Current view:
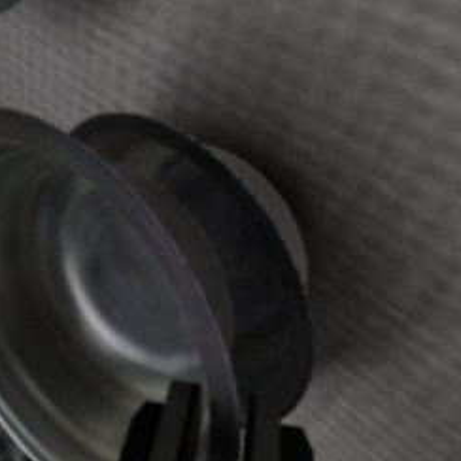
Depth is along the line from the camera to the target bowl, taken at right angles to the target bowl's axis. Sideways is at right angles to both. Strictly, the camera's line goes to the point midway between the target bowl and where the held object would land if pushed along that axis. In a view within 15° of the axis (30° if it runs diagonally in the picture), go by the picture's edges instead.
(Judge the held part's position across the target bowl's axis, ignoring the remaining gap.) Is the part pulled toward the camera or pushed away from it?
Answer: pulled

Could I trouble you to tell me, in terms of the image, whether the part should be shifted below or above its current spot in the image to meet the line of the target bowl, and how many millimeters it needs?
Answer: Below, 5.4 mm

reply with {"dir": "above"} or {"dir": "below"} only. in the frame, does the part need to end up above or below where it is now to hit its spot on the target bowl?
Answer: {"dir": "below"}

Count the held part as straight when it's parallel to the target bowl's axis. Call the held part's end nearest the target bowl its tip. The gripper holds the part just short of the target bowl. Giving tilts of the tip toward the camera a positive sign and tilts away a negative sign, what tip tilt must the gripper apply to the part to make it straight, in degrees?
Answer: +9°
